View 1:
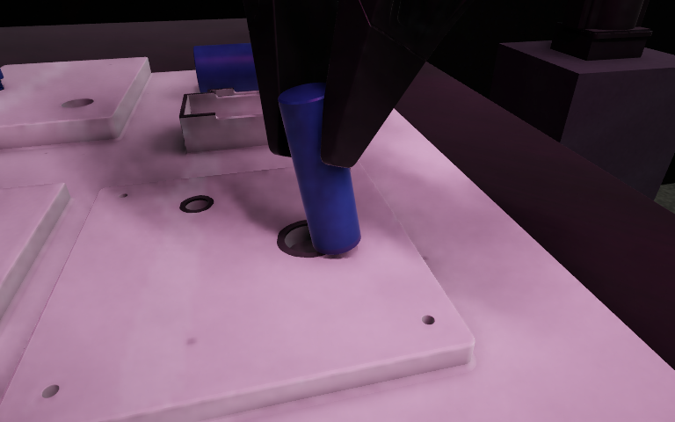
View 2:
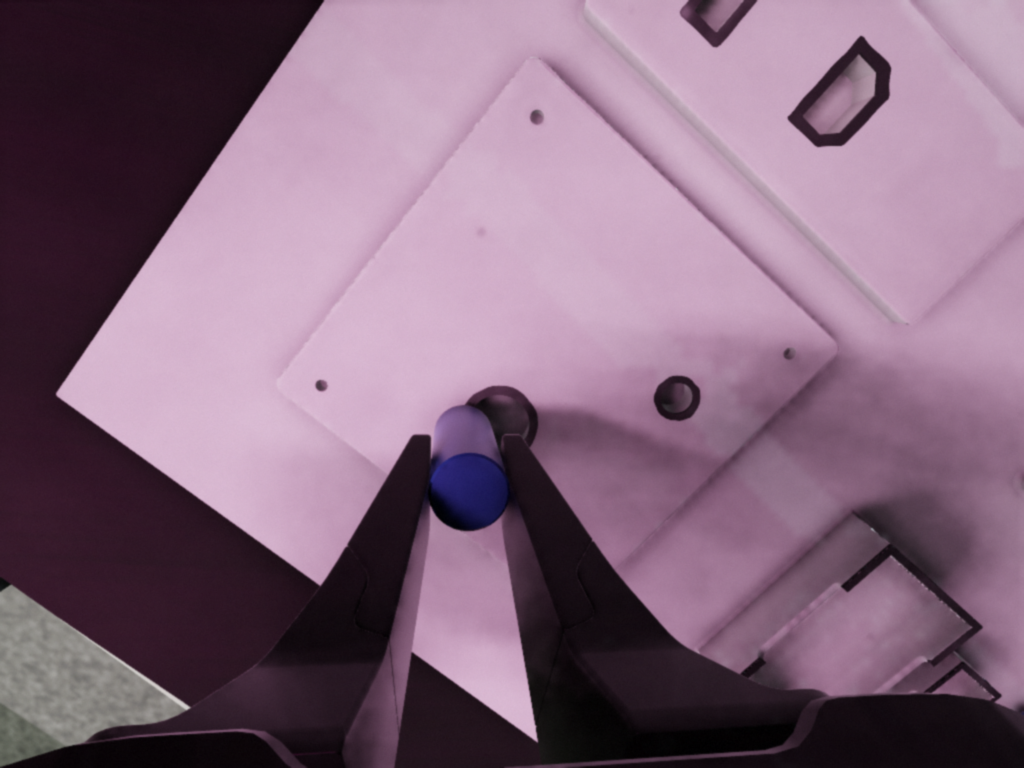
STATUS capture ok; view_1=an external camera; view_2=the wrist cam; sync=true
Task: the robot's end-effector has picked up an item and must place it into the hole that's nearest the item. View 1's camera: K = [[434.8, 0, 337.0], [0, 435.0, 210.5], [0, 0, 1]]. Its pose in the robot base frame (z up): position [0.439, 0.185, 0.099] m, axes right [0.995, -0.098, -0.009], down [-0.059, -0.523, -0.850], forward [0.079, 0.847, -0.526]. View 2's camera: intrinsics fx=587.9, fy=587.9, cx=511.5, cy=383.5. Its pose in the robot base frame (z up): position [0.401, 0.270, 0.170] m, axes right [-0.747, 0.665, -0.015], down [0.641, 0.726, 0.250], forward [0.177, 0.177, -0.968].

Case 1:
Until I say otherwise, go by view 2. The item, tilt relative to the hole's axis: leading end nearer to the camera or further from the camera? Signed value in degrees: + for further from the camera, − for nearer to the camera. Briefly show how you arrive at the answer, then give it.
If it were straight, the item would be seen about 20° from end-on
It's seen about 13° from end-on
Its back end leans 20 - 13 = 7° nearer to the camera, so its leading end points further from the camera
=> 7
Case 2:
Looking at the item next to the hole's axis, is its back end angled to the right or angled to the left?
right
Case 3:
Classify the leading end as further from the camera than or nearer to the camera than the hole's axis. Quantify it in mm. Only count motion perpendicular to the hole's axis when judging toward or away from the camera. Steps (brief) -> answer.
View 2: leading end at (463, 433), hole at (498, 424)
View 1: leading end at (336, 240), hole at (309, 237)
Let g be the gap along the axis, d the offset away from view 2's camera, and s the offset to the right in view 2
s ≈ -9.3 mm
In view 2 it looks 3.5 mm out along the axis: 0.32 g + 0.94 d + 0.08 s = 3.5
In view 1 it looks -1.5 mm out along the axis: 0.82 g + 0.35 d + 0.46 s = -1.5
Solving: g = 1.7 mm, d = 3.9 mm
=> 3.9 mm further
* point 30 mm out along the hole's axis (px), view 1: (305, 155)
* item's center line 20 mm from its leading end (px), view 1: (326, 187)
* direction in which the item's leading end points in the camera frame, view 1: [0.16, 0.83, 0.53]
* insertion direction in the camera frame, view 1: [0.01, 0.85, 0.53]
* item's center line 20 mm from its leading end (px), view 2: (465, 452)
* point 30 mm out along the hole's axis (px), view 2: (494, 465)
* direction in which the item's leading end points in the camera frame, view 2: [-0.10, -0.15, 0.98]
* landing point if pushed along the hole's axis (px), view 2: (463, 431)
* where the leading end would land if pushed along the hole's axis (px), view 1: (337, 244)
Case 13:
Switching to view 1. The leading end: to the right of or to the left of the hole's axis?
right
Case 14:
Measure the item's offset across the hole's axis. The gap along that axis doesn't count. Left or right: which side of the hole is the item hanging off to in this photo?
right
